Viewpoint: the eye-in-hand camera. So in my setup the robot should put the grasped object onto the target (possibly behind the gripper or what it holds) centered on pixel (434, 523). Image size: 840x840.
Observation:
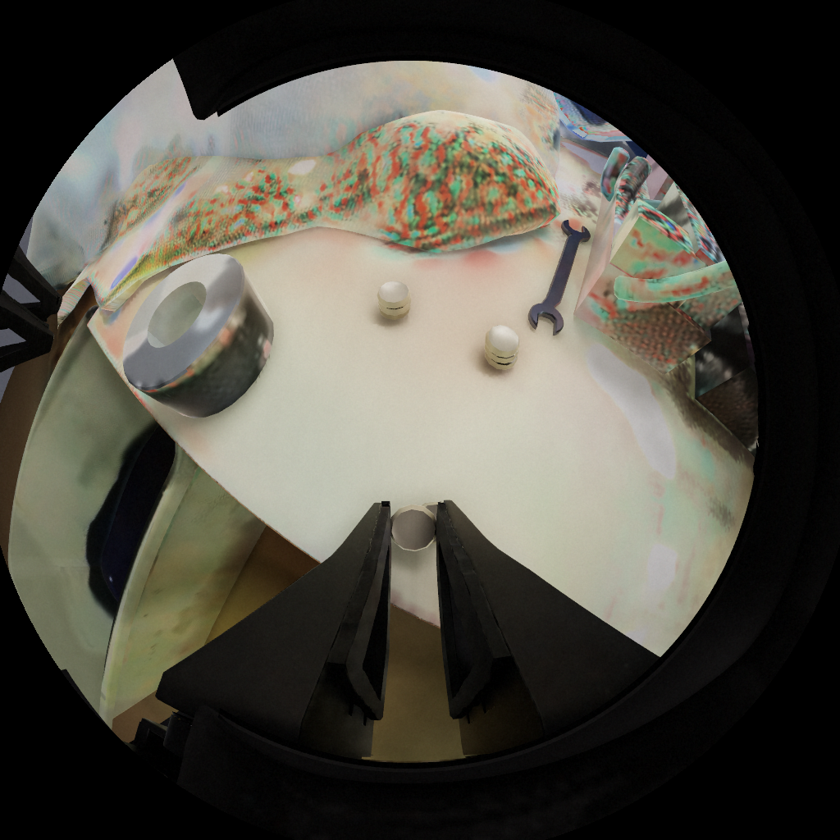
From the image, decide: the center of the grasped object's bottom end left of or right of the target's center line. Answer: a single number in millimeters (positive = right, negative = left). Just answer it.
-7.9
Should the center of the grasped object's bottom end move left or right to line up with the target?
Right
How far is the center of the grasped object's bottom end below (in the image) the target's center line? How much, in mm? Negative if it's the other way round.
+0.8
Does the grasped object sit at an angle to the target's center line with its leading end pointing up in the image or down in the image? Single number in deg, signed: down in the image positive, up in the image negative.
-15.2
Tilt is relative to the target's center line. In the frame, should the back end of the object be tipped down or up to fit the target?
up
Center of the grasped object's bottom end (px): (413, 526)
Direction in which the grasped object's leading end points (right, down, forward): [-0.04, 0.05, 1.00]
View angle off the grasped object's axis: 17.4°
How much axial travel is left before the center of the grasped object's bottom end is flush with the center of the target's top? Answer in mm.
Unclear when looking along the axis: probably 5 to 17 mm. A look from the side would help.
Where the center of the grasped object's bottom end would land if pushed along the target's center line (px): (413, 525)
